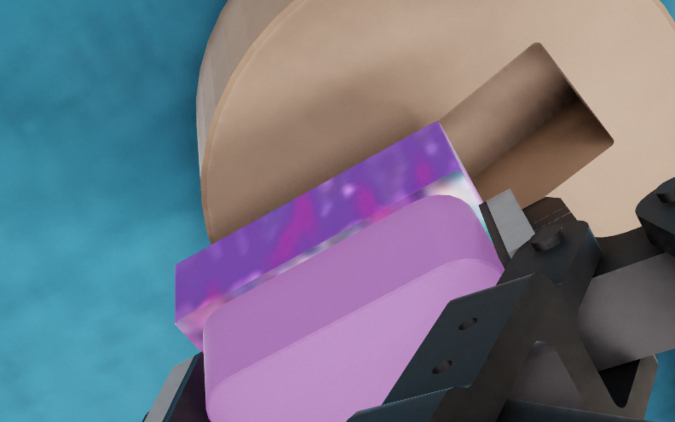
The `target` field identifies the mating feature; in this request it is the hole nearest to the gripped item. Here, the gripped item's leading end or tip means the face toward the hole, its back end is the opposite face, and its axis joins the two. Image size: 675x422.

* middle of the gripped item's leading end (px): [339, 247]
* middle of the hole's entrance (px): [459, 186]
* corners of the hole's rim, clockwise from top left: [301, 231], [537, 39], [616, 142], [393, 311]
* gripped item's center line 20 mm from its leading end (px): [353, 306]
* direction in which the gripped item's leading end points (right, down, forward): [-0.18, -0.59, 0.79]
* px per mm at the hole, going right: 4.7
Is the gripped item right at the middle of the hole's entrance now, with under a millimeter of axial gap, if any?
no
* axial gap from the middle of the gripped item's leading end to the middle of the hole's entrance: 6.1 mm
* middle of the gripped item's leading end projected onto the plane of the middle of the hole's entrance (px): [334, 231]
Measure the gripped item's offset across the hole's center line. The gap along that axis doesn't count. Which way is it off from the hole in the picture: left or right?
Left
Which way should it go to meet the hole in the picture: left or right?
Right
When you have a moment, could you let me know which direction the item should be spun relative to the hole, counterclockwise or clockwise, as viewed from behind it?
Counterclockwise
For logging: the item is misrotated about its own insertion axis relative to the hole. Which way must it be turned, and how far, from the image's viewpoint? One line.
counterclockwise 12 degrees
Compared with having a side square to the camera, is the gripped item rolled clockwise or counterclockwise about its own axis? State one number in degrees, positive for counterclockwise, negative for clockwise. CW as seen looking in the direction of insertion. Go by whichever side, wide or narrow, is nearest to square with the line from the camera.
17
